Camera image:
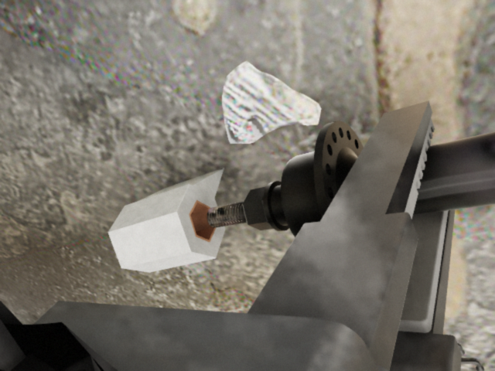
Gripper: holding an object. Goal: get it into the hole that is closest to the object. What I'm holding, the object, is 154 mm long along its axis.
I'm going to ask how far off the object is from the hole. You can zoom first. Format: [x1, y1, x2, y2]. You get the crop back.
[150, 130, 350, 330]
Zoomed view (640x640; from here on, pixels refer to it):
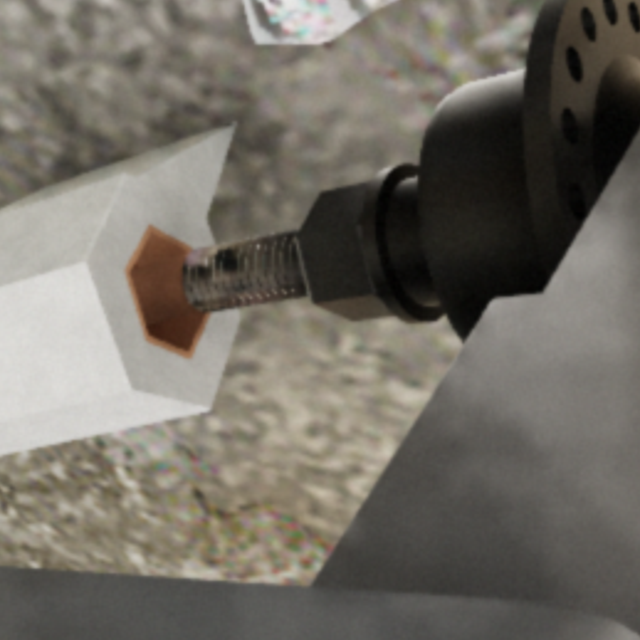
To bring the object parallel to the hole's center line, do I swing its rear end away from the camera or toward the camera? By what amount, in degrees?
away, 7 degrees
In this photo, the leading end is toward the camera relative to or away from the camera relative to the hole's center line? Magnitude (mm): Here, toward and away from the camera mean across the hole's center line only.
toward, 3 mm
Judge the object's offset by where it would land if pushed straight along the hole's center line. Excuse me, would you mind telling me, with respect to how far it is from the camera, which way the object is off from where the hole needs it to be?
Too near the camera
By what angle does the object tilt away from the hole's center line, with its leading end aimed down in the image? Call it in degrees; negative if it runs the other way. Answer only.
-4
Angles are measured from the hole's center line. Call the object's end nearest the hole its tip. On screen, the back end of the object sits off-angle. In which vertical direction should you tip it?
Up
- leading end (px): (197, 281)
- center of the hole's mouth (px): (169, 292)
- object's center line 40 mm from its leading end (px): (505, 227)
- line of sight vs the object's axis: 49 degrees
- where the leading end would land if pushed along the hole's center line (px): (154, 293)
